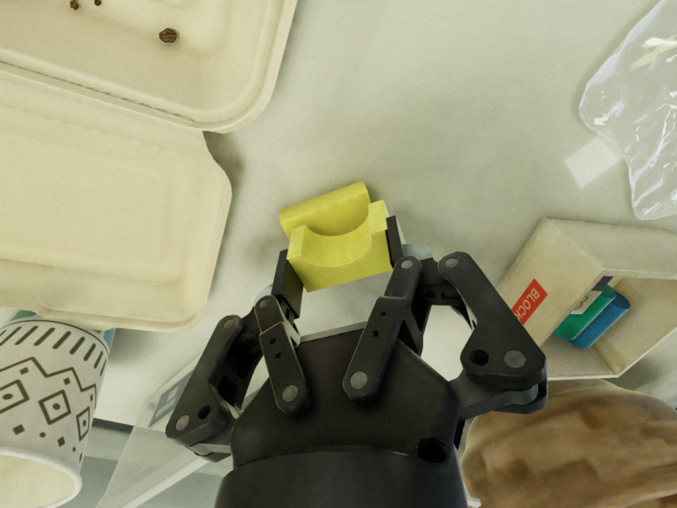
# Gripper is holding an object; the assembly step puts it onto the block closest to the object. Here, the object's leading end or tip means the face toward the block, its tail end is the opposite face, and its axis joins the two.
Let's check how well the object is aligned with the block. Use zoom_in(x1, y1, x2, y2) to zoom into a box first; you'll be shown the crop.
zoom_in(220, 120, 420, 320)
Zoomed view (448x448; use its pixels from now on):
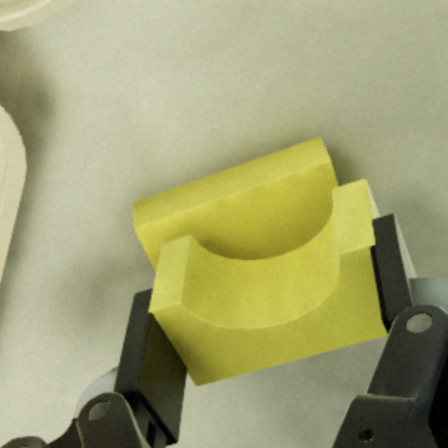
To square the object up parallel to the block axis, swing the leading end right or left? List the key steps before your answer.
Leading end at (279, 252)
20 mm back along its center line: (278, 297)
If it were straight, that would be at (292, 296)
The difference has a component of 13.0 px left
At about 3.85 px/mm, that's 13.0 / 3.85 = 3.4 mm
Its tail end leans asin(3.4 / 20) = 10° that way, so its leading end points right
Answer: Left
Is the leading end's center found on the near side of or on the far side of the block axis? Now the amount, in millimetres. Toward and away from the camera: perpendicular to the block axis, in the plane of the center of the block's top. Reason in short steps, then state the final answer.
Leading end at (279, 252), block at (246, 234)
Gap along the axis ≈ 13.4 mm
Pushed straight on, it lands at (271, 225)
Its miss has a component of 2.1 px to the near side
Scale that way ≈ 2.78 px/mm
Offset = 2.1 / 2.78 = 0.8 mm
Answer: Near side, 0.8 mm
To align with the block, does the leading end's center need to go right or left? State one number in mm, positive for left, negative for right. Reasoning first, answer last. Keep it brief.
Leading end at (279, 252), block at (246, 234)
Gap along the axis ≈ 13.4 mm
Pushed straight on, it lands at (271, 225)
Its miss has a component of 26.0 px right
Scale that way ≈ 3.42 px/mm
Offset = 26.0 / 3.42 = 7.6 mm
Answer: +7.6
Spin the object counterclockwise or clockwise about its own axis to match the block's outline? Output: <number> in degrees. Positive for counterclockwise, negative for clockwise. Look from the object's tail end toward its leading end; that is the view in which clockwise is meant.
-5
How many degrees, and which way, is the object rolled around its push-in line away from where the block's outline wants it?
5° counterclockwise.
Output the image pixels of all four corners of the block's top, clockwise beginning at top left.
(131, 228), (331, 158), (354, 238), (170, 301)
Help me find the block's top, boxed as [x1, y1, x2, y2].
[131, 158, 354, 301]
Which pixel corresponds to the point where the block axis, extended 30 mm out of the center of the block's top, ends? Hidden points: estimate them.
(262, 298)
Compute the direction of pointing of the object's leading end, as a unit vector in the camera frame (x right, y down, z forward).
[0.02, -0.64, 0.77]
